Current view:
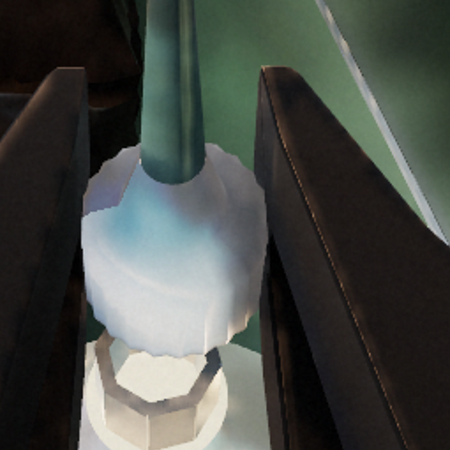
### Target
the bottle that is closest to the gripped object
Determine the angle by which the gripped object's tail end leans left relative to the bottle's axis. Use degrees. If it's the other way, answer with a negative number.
+1
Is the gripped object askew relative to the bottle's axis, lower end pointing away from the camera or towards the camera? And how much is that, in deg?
1° away
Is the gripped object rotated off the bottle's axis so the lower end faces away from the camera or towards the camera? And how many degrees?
1° away
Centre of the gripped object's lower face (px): (174, 273)
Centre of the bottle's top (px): (157, 355)
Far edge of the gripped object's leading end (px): (176, 193)
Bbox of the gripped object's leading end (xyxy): [82, 193, 266, 361]
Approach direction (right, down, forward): [-0.02, 0.71, 0.70]
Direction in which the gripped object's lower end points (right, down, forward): [0.01, 0.69, 0.72]
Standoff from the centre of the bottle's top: 14.9 mm
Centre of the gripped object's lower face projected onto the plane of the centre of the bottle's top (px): (171, 352)
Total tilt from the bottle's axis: 2°
